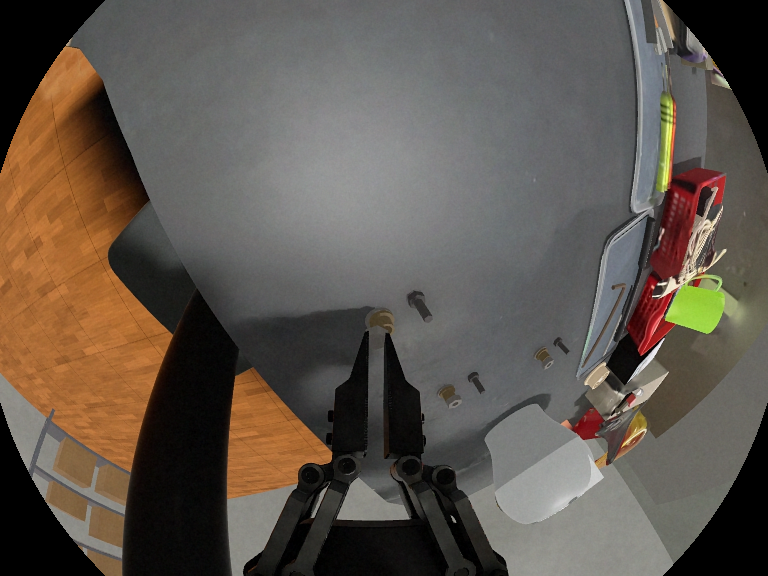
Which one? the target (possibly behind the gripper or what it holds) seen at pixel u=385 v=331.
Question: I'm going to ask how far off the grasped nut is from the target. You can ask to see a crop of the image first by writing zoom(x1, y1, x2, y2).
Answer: zoom(320, 280, 420, 380)
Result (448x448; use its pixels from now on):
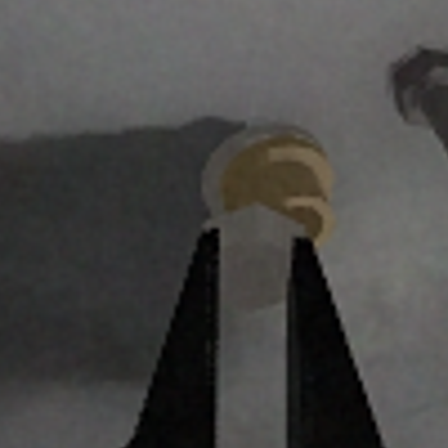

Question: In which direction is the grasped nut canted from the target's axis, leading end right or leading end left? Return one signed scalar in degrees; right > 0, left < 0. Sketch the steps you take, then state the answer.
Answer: Leading end at (252, 242)
10 mm back along its center line: (253, 311)
If it were straight, that would be at (275, 303)
The difference has a component of 23.7 px left
At about 9.3 px/mm, that's 23.7 / 9.3 = 2.5 mm
Its rear end leans asin(2.5 / 10) = 14° that way, so its leading end points right
Final answer: 14

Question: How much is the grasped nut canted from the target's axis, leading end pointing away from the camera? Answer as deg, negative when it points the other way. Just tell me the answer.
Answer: -1

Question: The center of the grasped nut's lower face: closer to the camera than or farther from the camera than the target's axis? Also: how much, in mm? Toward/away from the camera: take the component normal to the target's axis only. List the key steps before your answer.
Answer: Leading end at (252, 242), target at (294, 229)
Gap along the axis ≈ 2.9 mm
Pushed straight on, it lands at (246, 226)
Its miss has a component of 20.5 px closer to the camera
Scale that way ≈ 6.17 px/mm
Offset = 20.5 / 6.17 = 3.3 mm
Final answer: 3.3 mm closer

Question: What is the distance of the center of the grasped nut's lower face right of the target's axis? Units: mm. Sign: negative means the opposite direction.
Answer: -5.1

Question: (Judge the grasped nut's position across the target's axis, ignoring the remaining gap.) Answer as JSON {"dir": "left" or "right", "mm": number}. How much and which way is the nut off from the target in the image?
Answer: {"dir": "left", "mm": 5.1}

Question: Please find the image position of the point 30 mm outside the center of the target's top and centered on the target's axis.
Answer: (376, 421)

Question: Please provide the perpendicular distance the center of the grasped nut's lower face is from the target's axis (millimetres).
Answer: 6.0
